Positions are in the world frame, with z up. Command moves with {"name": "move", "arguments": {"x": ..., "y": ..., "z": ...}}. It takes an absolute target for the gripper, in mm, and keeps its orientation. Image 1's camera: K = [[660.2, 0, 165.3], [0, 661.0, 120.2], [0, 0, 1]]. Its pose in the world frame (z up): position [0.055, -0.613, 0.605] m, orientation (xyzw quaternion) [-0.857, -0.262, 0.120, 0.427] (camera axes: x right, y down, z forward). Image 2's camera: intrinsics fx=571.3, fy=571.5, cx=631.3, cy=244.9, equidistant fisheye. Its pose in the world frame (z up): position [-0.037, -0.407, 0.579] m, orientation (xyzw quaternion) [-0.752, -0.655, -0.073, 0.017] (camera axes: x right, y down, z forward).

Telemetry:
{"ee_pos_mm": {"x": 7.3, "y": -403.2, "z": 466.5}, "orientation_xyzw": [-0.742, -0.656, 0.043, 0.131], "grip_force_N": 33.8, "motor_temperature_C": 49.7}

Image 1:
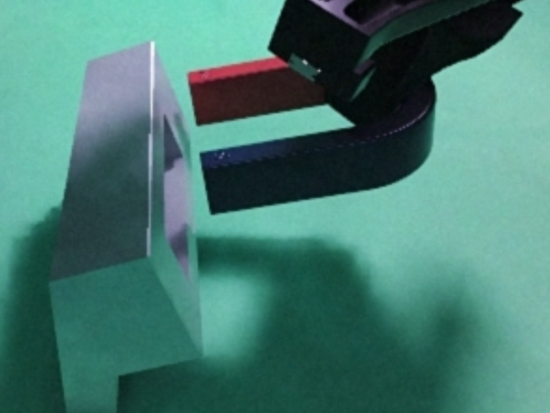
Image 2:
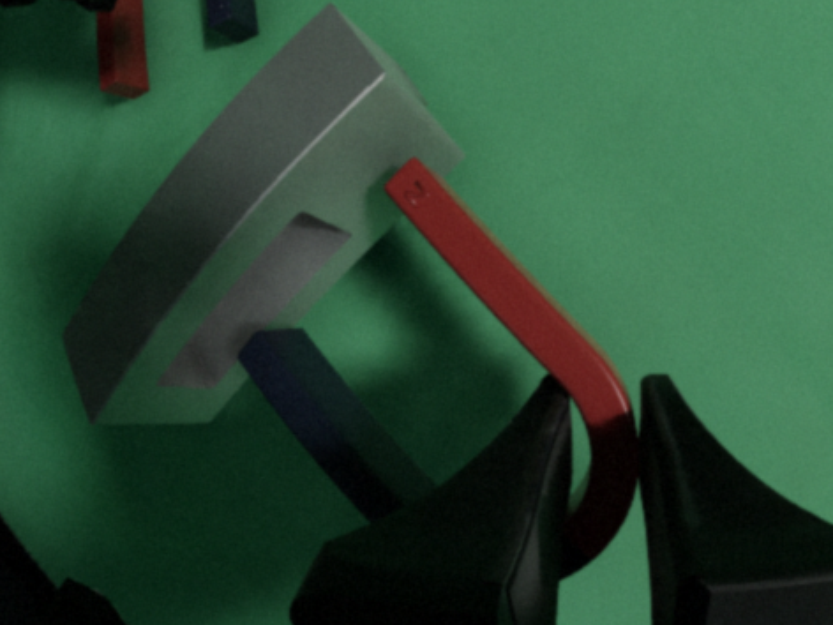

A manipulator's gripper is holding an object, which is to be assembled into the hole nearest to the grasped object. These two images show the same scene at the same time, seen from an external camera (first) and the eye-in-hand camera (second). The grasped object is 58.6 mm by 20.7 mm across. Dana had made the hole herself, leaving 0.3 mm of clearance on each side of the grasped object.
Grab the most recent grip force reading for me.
33.8 N

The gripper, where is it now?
{"x": 7.3, "y": -403.2, "z": 466.5}
